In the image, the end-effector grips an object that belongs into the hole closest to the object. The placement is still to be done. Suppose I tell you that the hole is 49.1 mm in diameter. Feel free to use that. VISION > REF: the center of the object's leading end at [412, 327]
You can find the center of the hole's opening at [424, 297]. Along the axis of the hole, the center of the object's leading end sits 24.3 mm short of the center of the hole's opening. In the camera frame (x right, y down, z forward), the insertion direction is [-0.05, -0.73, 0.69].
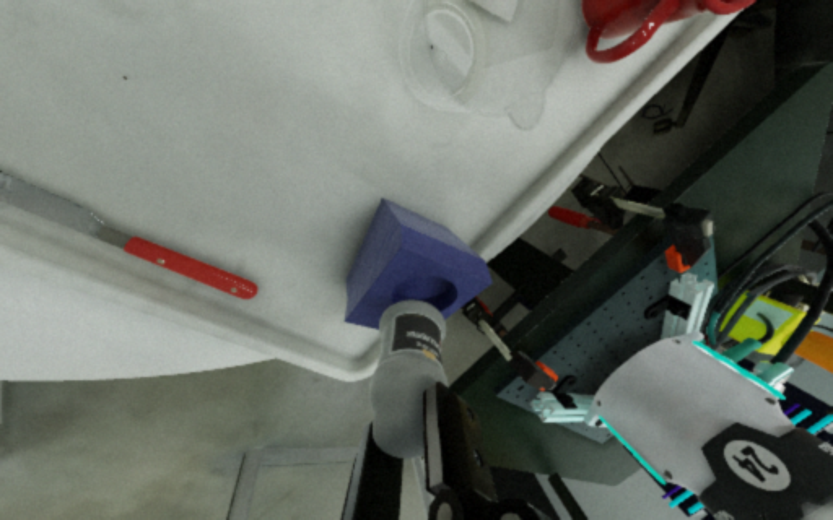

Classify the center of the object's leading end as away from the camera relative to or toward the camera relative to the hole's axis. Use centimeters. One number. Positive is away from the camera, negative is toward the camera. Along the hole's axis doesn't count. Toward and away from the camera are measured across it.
-0.15
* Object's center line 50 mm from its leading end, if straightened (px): [416, 413]

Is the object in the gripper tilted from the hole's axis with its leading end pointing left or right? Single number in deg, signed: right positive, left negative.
3.2

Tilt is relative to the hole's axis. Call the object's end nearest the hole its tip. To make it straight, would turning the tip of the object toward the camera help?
Yes
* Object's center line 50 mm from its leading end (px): [408, 395]
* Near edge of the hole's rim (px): [423, 275]
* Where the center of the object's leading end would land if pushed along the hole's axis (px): [411, 296]
